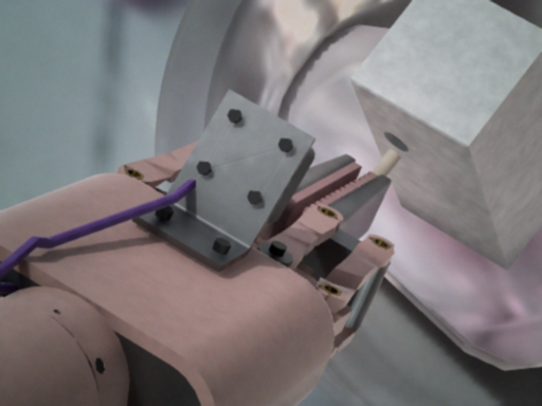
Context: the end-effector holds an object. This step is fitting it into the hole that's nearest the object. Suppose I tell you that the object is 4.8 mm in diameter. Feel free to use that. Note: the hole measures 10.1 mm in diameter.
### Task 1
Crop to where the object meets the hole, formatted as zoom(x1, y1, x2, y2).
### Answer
zoom(360, 90, 470, 200)
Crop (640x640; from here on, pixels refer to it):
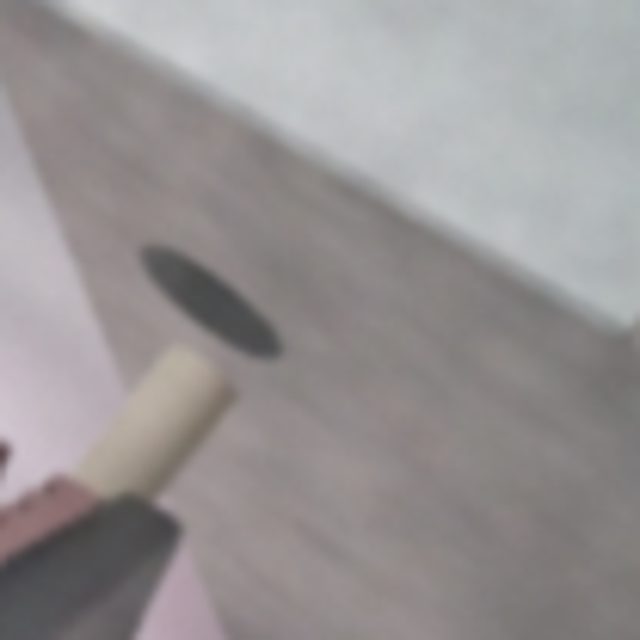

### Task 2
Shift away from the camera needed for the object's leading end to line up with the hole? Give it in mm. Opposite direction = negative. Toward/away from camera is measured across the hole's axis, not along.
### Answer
8.6

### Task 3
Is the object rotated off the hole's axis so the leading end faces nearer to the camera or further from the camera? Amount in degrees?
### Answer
0 degrees

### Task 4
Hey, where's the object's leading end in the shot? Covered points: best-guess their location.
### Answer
(204, 372)

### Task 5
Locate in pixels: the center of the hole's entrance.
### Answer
(210, 302)

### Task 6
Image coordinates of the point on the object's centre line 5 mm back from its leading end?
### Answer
(151, 439)

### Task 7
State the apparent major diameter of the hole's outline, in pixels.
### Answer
177

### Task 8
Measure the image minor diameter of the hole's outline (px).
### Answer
49

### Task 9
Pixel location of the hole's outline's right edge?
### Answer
(280, 356)

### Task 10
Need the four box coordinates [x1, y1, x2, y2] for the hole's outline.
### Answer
[139, 244, 281, 359]

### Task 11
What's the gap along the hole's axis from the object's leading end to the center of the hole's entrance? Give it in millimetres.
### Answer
6.0 mm

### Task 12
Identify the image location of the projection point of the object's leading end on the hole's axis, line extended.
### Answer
(148, 381)

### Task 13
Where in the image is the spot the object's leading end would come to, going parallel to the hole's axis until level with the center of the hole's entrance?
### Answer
(266, 292)

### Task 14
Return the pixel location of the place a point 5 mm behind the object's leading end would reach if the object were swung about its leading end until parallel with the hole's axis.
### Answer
(151, 439)

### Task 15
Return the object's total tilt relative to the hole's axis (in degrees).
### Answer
1
